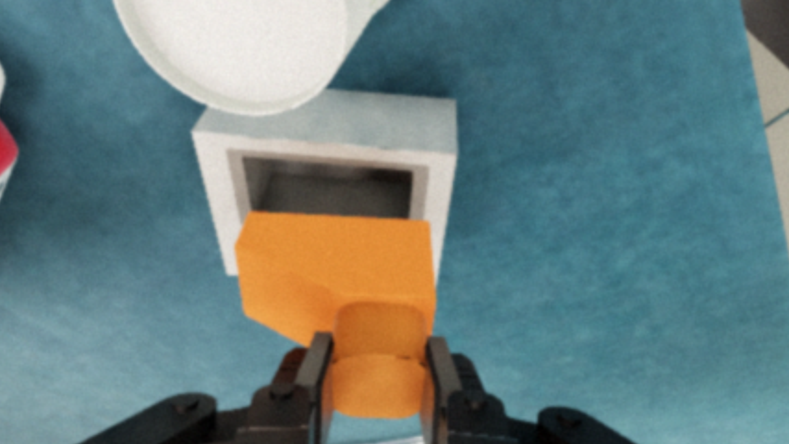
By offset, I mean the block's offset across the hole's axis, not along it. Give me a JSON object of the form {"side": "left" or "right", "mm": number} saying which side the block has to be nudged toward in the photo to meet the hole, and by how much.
{"side": "left", "mm": 8.6}

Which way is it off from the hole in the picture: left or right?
Right

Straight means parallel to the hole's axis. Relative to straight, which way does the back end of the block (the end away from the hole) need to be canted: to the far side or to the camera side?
Far side

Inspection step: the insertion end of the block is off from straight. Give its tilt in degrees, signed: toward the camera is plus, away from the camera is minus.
-8°

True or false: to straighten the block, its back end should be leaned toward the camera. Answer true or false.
false

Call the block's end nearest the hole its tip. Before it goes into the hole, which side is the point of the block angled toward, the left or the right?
It's angled toward the left.

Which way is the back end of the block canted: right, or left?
It's canted right.
